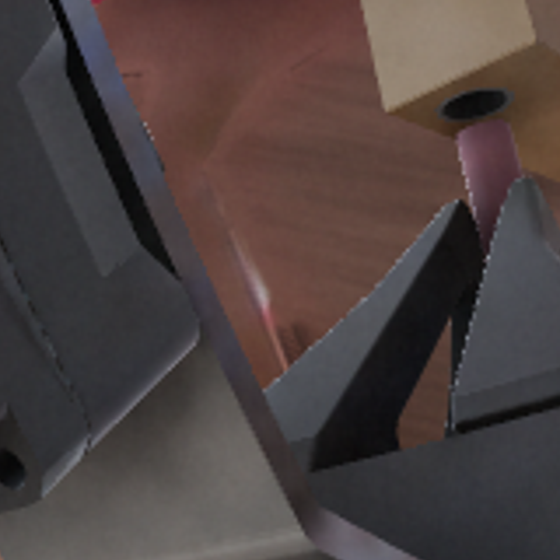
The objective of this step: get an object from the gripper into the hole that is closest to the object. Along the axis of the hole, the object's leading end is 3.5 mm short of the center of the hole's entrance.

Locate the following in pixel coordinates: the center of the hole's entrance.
[474, 104]
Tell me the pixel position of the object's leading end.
[483, 132]
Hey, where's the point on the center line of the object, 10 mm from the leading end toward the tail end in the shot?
[496, 184]
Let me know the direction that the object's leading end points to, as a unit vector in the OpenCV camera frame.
[-0.23, -0.93, 0.30]
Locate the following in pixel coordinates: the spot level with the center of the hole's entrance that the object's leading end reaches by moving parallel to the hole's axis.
[478, 114]
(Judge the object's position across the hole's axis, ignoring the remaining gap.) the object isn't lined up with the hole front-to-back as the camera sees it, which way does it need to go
forward, toward the camera
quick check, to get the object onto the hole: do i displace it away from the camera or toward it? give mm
toward the camera, 4.7 mm
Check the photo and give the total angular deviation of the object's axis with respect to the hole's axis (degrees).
0.0
